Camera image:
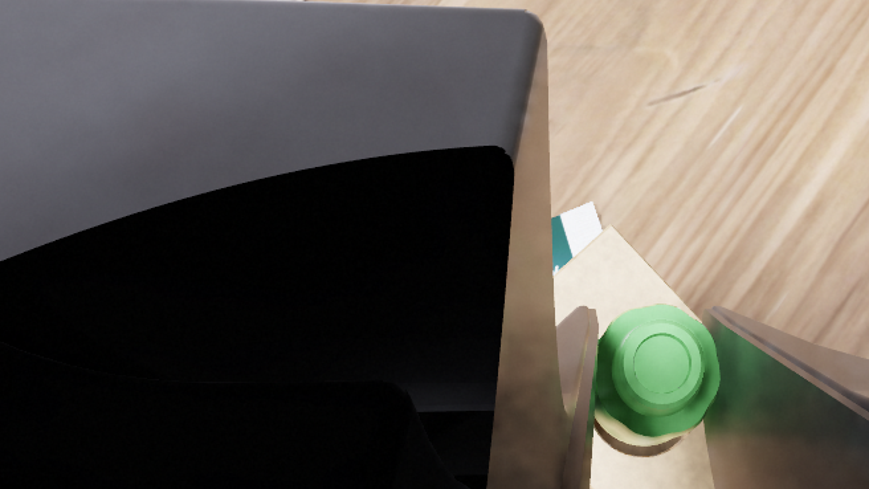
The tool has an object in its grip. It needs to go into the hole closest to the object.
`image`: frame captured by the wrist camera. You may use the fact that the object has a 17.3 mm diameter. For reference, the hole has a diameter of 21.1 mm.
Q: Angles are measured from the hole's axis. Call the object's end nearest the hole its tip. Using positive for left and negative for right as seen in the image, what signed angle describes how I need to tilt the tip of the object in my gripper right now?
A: -4°
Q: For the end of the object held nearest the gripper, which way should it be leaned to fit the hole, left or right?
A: left
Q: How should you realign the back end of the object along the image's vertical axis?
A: Tilt it down
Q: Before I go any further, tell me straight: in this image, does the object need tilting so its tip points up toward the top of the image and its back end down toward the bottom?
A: Yes
